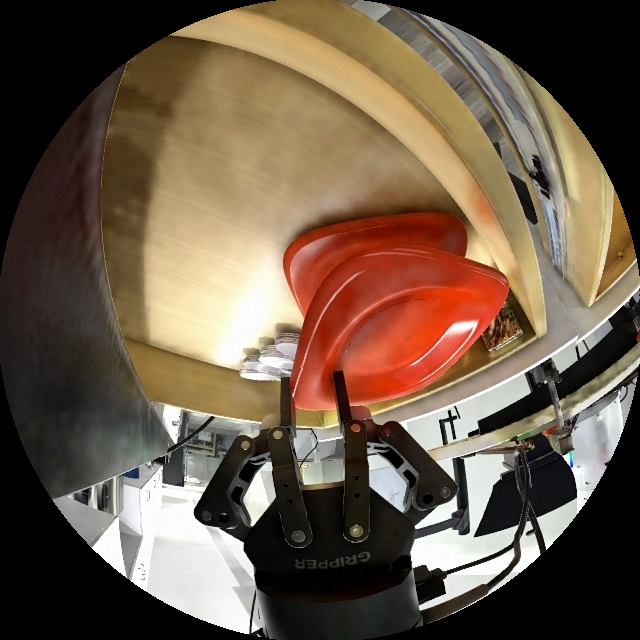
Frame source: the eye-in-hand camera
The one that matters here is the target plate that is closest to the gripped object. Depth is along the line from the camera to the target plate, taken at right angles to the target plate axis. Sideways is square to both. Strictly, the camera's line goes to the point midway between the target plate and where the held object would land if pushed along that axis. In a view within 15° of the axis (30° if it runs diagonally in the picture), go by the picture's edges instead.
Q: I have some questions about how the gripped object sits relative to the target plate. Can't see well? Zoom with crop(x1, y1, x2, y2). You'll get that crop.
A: crop(230, 120, 510, 400)
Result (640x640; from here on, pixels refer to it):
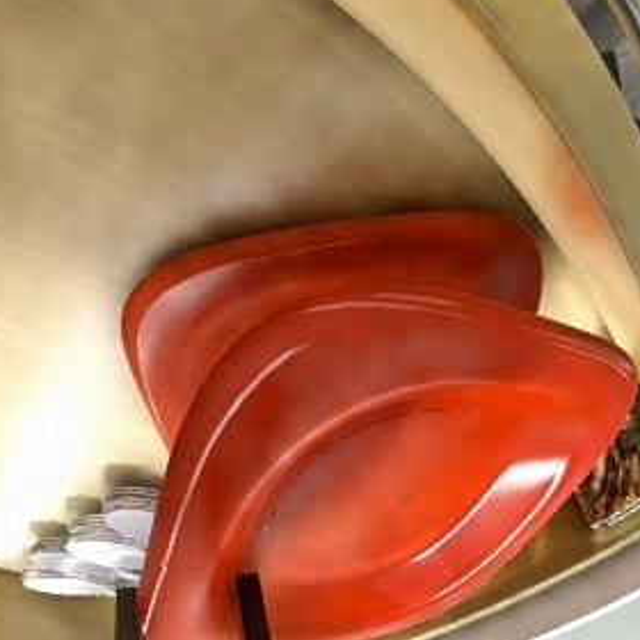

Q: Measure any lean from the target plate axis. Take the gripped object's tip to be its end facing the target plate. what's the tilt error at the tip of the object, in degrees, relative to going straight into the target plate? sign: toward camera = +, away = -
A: -2°

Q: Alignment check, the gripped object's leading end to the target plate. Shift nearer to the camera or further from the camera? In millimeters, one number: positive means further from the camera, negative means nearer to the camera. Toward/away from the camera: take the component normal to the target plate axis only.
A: 18

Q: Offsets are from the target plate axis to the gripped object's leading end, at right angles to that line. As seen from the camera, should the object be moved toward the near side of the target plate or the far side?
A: far

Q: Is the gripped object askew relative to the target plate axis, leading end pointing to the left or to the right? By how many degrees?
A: left, 11°

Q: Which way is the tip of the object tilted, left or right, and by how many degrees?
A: Left, 11 degrees

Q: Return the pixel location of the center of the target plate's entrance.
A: (349, 403)

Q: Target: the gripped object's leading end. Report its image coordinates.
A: (385, 504)

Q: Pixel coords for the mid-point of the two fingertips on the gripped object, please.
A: (189, 599)

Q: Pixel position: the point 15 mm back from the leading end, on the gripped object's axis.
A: (405, 543)

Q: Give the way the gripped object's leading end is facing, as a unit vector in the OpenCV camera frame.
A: [-0.22, -0.72, 0.66]

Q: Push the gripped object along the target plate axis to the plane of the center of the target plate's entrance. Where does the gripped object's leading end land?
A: (346, 373)
